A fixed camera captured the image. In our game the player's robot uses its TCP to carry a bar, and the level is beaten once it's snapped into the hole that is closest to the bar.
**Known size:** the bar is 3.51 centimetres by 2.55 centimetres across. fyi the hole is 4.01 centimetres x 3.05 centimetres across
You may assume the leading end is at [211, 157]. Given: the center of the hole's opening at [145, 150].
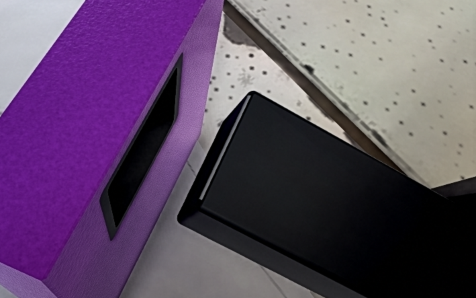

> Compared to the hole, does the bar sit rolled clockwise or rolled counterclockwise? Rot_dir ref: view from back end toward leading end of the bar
Counterclockwise
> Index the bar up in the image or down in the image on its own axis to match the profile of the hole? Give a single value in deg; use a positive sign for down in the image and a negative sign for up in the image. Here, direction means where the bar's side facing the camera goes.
-5.9
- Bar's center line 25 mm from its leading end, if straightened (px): [297, 194]
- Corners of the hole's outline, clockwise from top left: [177, 65], [173, 121], [116, 229], [107, 189]
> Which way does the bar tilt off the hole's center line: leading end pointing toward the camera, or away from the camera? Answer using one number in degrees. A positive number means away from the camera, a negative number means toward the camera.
-11.6
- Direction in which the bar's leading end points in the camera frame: [-0.87, -0.47, -0.13]
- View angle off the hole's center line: 78.0°
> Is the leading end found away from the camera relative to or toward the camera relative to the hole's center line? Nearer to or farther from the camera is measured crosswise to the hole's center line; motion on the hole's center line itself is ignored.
Toward
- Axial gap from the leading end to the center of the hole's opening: 18.2 mm
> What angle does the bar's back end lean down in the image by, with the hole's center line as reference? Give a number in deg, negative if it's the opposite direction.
4.8
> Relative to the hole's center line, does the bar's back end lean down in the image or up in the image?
Down
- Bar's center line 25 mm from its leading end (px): [291, 199]
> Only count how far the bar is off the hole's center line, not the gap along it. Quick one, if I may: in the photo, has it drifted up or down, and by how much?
Up, 5.2 mm
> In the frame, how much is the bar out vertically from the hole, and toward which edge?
5.2 mm, toward the top edge
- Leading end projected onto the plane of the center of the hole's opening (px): [149, 130]
